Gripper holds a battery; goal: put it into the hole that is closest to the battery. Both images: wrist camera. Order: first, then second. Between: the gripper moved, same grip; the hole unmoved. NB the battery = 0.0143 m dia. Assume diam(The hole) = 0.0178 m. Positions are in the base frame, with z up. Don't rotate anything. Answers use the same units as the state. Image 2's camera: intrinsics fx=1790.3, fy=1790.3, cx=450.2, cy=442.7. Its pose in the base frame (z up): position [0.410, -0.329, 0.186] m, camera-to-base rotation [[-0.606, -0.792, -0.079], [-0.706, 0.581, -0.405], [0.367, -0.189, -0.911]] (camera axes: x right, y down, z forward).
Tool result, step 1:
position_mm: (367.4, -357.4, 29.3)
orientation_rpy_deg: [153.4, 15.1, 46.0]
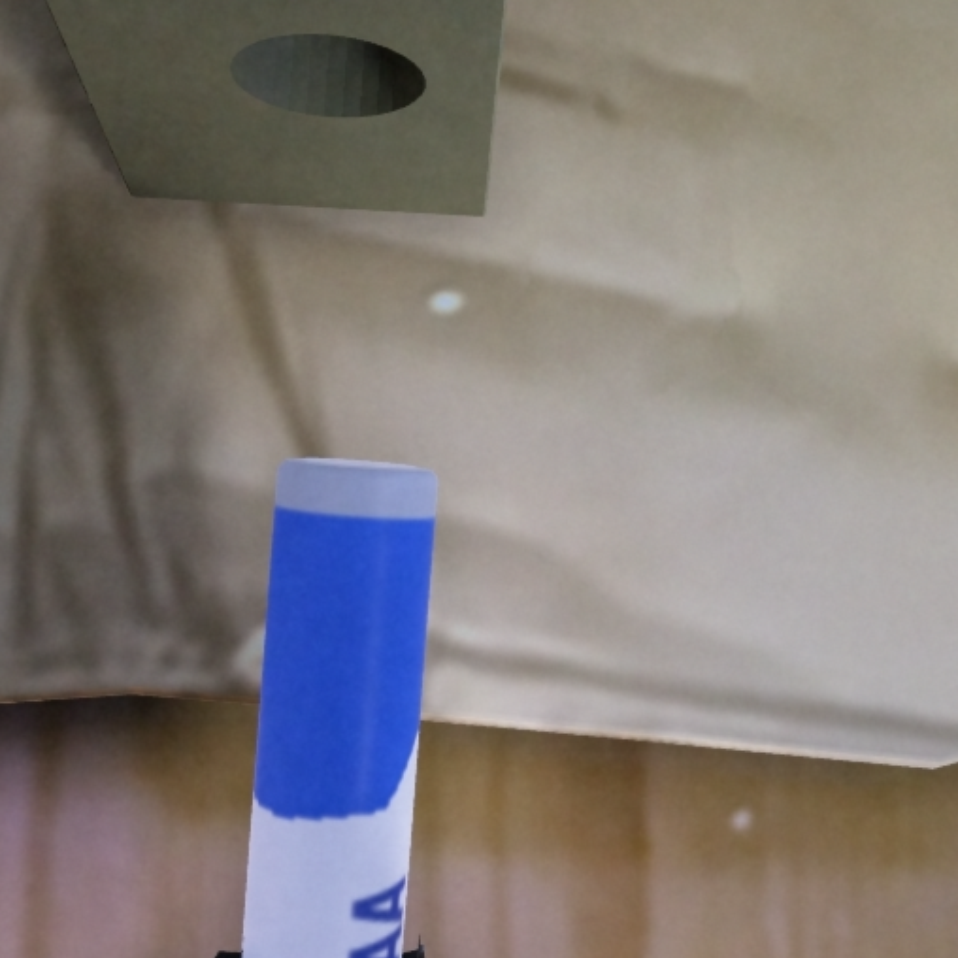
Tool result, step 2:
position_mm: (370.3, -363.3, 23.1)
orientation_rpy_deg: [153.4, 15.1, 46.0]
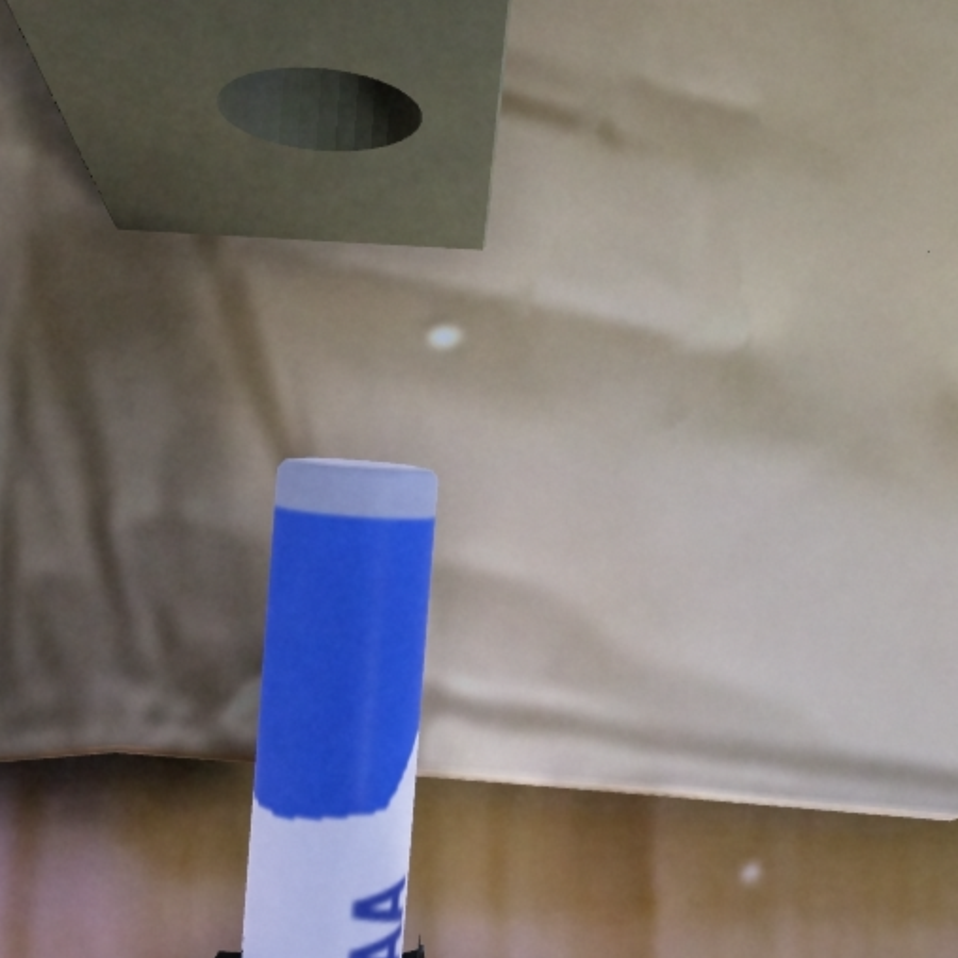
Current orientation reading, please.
[153.4, 15.1, 46.0]
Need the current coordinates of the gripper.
(370.3, -363.3, 23.1)
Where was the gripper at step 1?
(367.4, -357.4, 29.3)
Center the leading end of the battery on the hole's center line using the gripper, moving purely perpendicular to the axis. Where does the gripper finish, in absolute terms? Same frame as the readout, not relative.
(376.1, -357.3, 31.5)
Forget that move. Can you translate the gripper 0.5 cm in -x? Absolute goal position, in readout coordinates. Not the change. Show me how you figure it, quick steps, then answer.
Now at (370.3, -363.3, 23.1)
Move by (-5.0, 0.0, 0.0)
x: 370.3 - 5.0 = 365.3
y: -363.3 + 0.0 = -363.3
z: 23.1 + 0.0 = 23.1
Final answer: (365.3, -363.3, 23.1)
